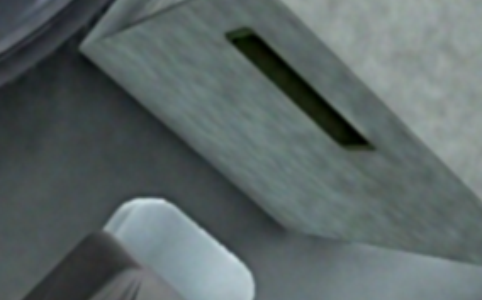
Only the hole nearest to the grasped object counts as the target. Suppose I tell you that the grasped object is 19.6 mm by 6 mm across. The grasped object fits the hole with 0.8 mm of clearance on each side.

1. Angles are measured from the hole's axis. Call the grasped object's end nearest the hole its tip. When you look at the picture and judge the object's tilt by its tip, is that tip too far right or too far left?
The tip is too far left.
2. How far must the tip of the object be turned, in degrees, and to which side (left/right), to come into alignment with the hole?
2 degrees, right
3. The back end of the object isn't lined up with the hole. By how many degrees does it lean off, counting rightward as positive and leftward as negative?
+2°
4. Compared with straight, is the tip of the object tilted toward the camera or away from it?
The tip is tilted 5° away from the camera.
